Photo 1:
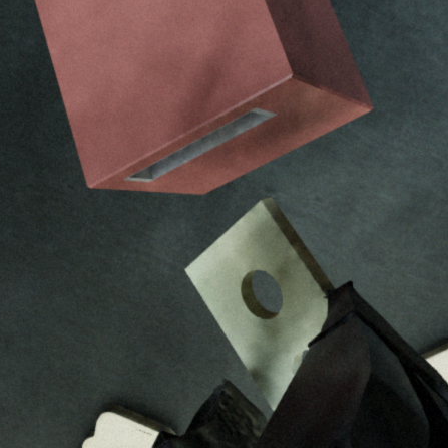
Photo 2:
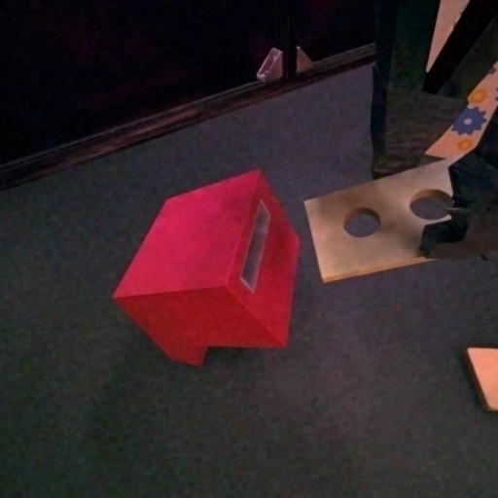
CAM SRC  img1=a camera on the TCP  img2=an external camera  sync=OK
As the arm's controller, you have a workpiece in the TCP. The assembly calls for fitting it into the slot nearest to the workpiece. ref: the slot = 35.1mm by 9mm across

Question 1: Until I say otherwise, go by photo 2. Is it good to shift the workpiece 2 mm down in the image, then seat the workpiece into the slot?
Not yet. That move goes the wrong way. Swing the workpiece's tail end 4° down in the image and 14° toward the camera, pivoting on its leading end. Twist it 14° clockwise, as seen from its tail end. Move the workpiece 2 mm up in the image. Then guide it straight in.
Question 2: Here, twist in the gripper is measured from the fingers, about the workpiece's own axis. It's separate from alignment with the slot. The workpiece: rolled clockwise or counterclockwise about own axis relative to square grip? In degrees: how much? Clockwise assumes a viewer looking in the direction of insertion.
Counterclockwise, 13°
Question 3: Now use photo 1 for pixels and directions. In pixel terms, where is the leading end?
(225, 233)
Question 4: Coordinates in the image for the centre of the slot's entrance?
(198, 147)
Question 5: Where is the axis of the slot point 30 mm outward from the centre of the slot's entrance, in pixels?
(240, 272)
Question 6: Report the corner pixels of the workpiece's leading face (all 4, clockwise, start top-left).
(183, 269), (260, 199), (271, 195), (195, 264)
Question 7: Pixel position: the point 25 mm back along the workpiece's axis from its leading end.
(288, 329)
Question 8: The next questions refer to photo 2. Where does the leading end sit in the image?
(312, 239)
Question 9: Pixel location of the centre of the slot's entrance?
(257, 242)
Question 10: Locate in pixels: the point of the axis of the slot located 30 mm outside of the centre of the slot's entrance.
(340, 227)
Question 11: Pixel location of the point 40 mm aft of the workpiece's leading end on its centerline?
(446, 205)
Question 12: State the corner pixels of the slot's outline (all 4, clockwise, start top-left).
(260, 201), (269, 217), (253, 290), (241, 275)
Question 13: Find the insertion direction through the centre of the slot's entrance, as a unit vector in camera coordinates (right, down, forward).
[-0.86, 0.15, 0.48]
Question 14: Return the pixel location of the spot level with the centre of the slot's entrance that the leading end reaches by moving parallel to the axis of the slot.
(258, 248)
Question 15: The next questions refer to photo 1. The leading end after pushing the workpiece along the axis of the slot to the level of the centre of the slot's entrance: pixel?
(198, 150)
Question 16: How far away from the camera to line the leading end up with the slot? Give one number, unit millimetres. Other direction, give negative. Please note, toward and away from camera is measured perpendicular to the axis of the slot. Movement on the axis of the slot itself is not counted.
-2
